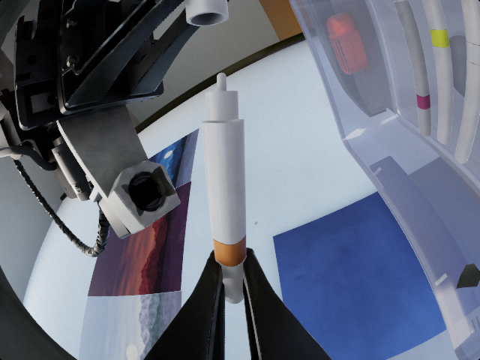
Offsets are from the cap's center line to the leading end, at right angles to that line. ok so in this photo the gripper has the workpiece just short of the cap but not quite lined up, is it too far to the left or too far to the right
too far to the right
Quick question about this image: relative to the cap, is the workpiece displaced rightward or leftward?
It's displaced rightward.
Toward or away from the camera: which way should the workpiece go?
Away from the camera
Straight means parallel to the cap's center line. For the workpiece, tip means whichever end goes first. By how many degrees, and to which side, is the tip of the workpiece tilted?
3.8° to the right
